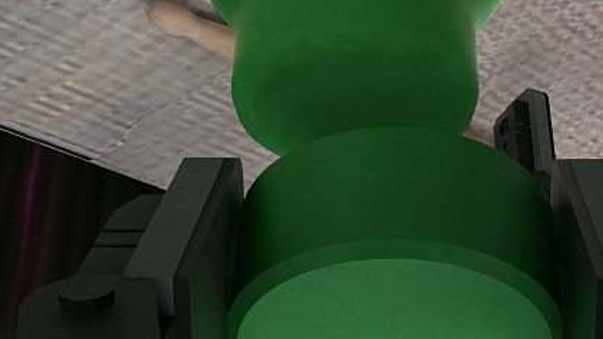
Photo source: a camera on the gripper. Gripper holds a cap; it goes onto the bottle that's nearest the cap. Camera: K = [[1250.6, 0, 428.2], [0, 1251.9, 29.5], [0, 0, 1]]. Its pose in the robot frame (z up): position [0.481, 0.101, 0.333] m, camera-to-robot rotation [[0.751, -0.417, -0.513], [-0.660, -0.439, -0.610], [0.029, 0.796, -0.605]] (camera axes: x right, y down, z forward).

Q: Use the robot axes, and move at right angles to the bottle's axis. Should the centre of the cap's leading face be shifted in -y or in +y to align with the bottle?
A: +y
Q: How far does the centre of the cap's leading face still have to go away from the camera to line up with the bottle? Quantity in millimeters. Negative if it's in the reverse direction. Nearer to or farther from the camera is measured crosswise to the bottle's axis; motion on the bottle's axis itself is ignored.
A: 0
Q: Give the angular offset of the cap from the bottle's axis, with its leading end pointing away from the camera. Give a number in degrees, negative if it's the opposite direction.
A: +8.7
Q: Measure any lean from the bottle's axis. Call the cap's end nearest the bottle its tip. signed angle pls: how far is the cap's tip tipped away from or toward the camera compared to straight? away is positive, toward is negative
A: +8.7°
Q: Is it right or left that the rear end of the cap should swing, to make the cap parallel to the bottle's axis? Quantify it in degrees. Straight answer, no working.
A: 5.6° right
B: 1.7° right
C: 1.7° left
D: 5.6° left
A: B
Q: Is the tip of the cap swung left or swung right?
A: It's swung right.
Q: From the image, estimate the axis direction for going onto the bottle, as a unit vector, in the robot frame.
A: [0.00, 0.00, -1.00]
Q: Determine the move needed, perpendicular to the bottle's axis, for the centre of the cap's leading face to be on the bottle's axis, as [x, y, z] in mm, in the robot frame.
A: [-3.9, 3.7, 0.0]
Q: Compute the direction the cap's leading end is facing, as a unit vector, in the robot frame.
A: [-0.08, -0.13, -0.99]
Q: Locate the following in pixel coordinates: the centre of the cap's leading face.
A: (397, 230)
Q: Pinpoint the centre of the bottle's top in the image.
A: (355, 109)
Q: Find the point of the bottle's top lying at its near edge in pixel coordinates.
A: (353, 36)
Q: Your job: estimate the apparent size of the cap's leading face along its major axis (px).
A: 313
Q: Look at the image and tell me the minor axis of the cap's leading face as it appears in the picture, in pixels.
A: 191
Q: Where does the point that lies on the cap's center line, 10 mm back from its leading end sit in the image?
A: (395, 297)
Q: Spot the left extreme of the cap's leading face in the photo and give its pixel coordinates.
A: (239, 228)
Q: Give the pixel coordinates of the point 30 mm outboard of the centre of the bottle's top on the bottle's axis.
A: (354, 315)
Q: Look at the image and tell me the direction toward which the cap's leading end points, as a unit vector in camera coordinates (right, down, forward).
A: [0.00, -0.70, 0.72]
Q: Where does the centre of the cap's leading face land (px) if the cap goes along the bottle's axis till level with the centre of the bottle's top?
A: (395, 110)
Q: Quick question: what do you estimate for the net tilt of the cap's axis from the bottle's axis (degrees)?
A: 8.8
